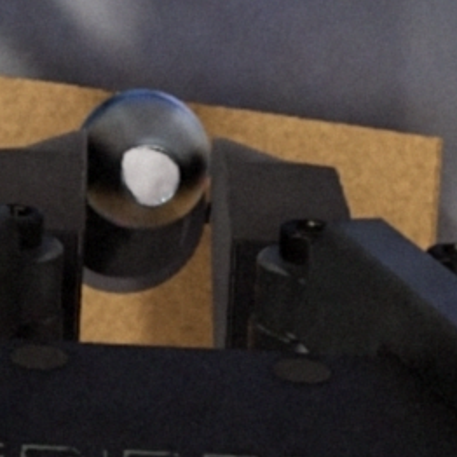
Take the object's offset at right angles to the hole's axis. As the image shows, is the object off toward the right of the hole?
Yes

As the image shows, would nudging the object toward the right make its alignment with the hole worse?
Yes

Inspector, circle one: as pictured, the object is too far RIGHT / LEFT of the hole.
Right

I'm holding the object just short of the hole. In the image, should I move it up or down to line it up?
down

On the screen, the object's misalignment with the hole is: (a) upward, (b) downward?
(a) upward

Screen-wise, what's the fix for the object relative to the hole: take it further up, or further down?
Take it further down on the screen.

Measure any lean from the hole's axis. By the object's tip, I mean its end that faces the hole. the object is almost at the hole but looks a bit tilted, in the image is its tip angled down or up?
its tip is angled up.

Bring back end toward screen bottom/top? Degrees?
Toward screen top, 13.0°

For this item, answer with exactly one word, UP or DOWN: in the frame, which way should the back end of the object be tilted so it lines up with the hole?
UP
